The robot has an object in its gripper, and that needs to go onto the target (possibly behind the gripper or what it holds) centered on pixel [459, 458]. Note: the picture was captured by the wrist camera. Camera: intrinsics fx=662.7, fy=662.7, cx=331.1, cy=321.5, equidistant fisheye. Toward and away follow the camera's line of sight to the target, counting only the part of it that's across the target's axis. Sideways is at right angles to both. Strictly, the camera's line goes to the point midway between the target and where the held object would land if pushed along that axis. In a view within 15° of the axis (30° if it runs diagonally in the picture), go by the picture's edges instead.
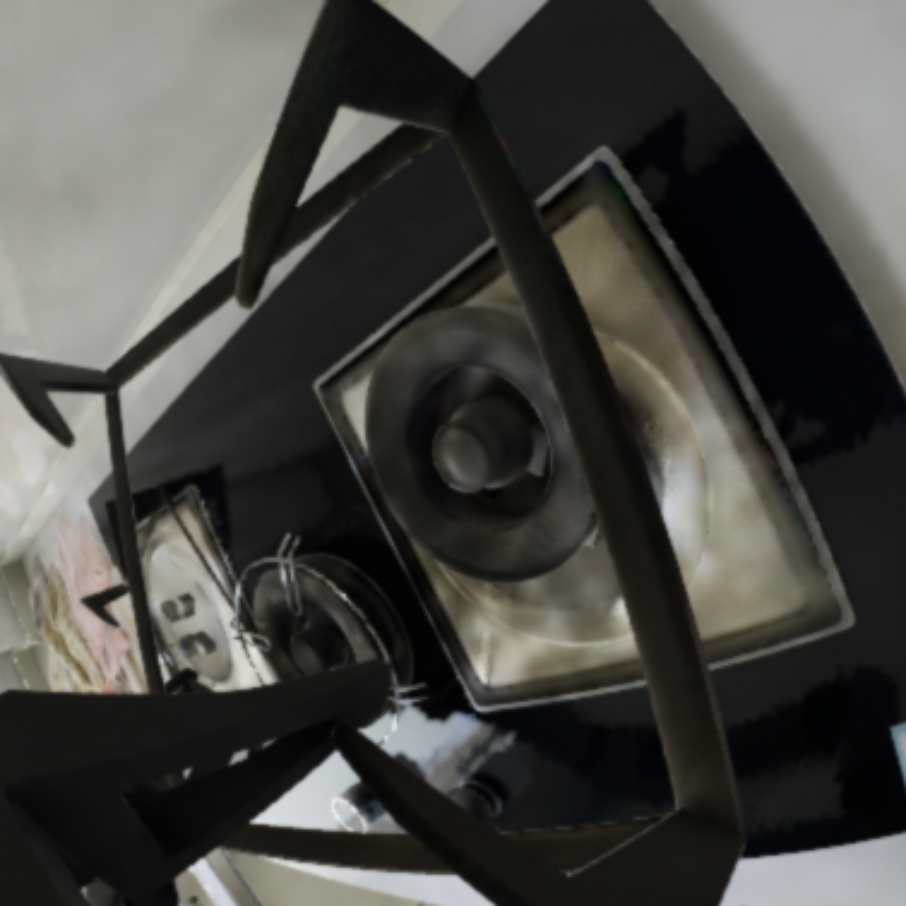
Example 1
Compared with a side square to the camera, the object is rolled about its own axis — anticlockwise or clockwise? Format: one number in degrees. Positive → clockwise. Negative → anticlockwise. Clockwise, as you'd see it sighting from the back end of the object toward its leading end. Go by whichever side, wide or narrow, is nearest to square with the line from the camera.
-11
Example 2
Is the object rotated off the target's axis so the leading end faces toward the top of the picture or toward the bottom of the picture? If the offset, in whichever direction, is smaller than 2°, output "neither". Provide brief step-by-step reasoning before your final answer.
Leading end at [301, 546]
50 mm back along its center line: [169, 554]
If it were straight, that would be at [168, 606]
The difference has a component of 46.8 px toward the top of the picture
At about 3.61 px/mm, that's 46.8 / 3.61 = 13.0 mm
Its back end leans asin(13.0 / 50) = 15° that way, so its leading end points toward the bottom of the picture
Final answer: down
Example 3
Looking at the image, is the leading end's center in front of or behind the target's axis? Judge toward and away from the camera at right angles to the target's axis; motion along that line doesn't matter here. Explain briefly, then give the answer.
Leading end at [301, 546], target at [459, 458]
Gap along the axis ≈ 95.2 mm
Pushed straight on, it lands at [472, 459]
Its miss has a component of 10.6 px toward the viewer
Scale that way ≈ 1.82 px/mm
Offset = 10.6 / 1.82 = 5.8 mm
Final answer: in front
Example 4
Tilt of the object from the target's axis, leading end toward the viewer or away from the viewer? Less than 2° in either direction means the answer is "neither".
away
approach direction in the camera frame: [0.72, -0.15, 0.68]
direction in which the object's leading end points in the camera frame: [0.68, 0.18, 0.71]
